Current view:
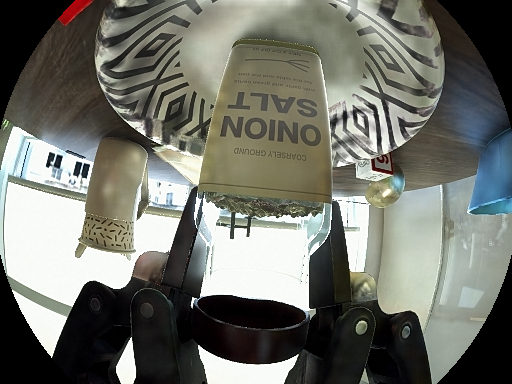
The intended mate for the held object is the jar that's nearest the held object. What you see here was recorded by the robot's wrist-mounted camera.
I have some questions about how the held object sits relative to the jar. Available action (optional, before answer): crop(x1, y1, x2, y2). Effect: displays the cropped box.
crop(160, 194, 350, 384)
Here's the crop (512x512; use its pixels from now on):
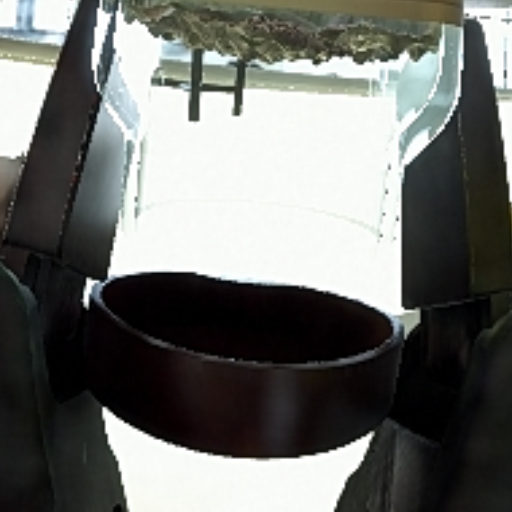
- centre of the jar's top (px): [257, 231]
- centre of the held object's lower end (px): [247, 308]
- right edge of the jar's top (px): [390, 238]
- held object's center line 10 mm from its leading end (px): [238, 369]
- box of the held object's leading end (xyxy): [89, 269, 404, 368]
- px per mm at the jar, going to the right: 7.1
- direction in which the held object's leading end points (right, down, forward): [0.13, -0.93, 0.34]
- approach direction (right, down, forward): [0.09, -0.98, 0.18]
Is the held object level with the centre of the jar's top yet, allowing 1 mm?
no
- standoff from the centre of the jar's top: 11 mm
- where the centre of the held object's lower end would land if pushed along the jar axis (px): [255, 238]
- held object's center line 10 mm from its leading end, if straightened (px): [241, 364]
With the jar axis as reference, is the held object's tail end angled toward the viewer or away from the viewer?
toward
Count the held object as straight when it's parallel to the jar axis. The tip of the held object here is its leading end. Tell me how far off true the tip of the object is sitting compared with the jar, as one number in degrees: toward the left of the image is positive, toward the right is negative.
-2°
